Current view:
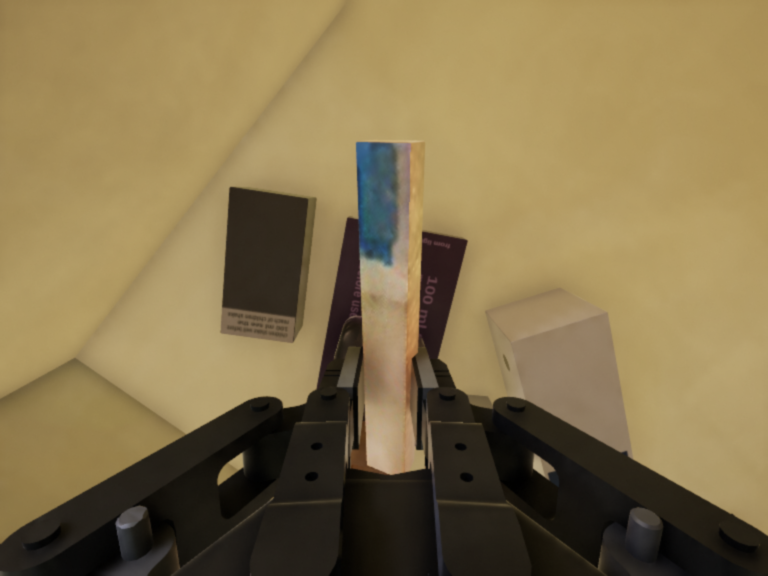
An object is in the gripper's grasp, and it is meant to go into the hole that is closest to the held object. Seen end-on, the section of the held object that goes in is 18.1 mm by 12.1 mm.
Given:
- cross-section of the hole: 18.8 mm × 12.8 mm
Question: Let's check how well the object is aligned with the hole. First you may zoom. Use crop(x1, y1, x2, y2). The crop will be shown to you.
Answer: crop(300, 310, 530, 540)
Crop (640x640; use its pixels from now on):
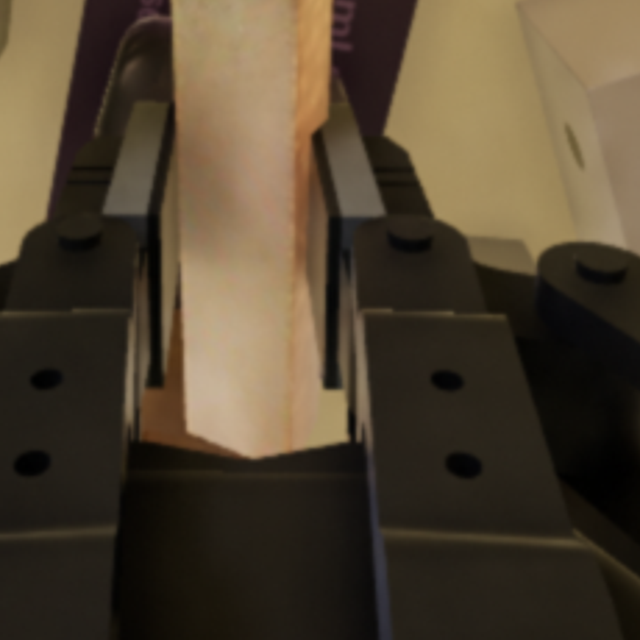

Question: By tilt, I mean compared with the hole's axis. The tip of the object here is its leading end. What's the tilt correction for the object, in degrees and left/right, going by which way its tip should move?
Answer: 13° left

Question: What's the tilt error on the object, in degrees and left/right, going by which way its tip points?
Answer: 13° right

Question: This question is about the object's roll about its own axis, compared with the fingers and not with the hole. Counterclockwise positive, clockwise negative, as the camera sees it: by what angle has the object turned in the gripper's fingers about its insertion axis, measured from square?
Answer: -26°

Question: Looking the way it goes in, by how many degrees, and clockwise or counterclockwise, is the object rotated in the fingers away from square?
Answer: It's rotated 26° clockwise away from square.

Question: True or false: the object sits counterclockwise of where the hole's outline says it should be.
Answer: False.

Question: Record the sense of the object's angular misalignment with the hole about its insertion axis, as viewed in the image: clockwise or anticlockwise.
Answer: clockwise

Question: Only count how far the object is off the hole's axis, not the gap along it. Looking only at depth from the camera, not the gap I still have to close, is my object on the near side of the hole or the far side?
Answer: It's on the far side.

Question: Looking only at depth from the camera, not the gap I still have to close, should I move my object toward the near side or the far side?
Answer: Toward the near side.

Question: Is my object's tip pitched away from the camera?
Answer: Yes.

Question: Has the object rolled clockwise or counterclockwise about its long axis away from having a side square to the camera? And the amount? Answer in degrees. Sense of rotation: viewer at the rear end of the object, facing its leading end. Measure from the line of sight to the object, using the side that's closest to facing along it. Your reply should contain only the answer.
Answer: 25° clockwise
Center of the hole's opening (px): (200, 471)
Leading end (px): (252, 425)
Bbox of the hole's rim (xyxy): [137, 428, 260, 516]
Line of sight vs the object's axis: 42°
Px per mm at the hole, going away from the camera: 4.6
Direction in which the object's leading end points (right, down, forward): [0.00, 0.92, 0.40]
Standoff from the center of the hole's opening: 5 mm
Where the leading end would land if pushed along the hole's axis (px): (244, 451)
